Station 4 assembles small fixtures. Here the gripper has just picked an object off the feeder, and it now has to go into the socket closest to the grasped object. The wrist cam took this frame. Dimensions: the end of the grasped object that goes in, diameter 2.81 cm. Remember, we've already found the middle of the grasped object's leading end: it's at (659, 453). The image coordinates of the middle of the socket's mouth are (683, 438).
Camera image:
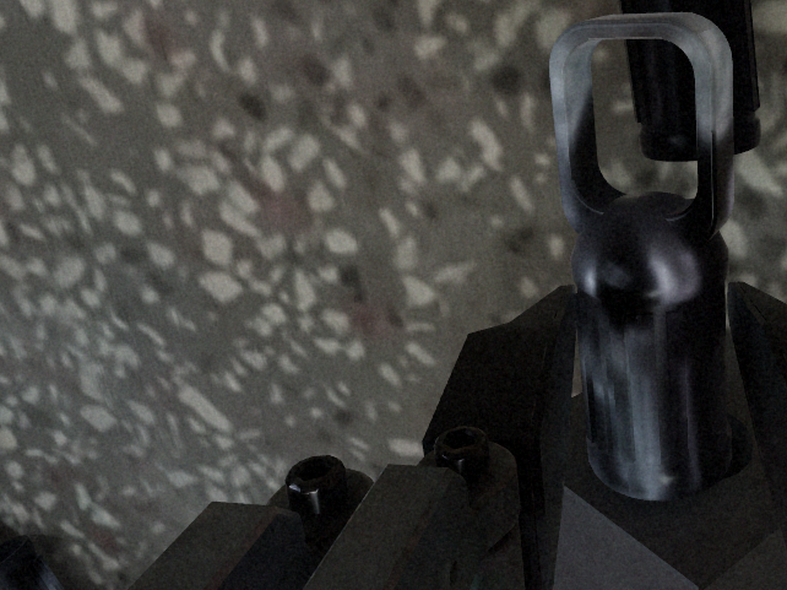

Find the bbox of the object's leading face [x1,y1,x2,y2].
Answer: [588, 412, 732, 502]
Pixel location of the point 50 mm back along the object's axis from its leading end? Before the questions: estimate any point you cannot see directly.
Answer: (648, 208)
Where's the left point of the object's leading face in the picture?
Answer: (588, 451)
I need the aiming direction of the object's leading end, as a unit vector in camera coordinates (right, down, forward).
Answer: [0.08, 0.94, 0.35]
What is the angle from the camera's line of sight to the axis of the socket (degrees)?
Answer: 55°
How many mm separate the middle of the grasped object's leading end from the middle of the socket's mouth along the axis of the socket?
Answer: 3.3 mm
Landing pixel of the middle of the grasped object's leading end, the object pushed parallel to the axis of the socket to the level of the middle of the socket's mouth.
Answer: (658, 467)
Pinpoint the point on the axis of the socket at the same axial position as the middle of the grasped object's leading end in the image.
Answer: (684, 424)
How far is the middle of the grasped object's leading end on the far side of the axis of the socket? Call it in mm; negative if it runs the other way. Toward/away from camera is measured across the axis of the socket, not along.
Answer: -10.5
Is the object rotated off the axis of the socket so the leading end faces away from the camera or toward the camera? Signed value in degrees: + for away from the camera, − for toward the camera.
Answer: 1
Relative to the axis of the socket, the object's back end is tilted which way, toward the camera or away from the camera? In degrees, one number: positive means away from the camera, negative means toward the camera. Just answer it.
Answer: -1
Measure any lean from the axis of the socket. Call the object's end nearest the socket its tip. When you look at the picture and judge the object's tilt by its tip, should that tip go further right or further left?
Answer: The tip should go further left.
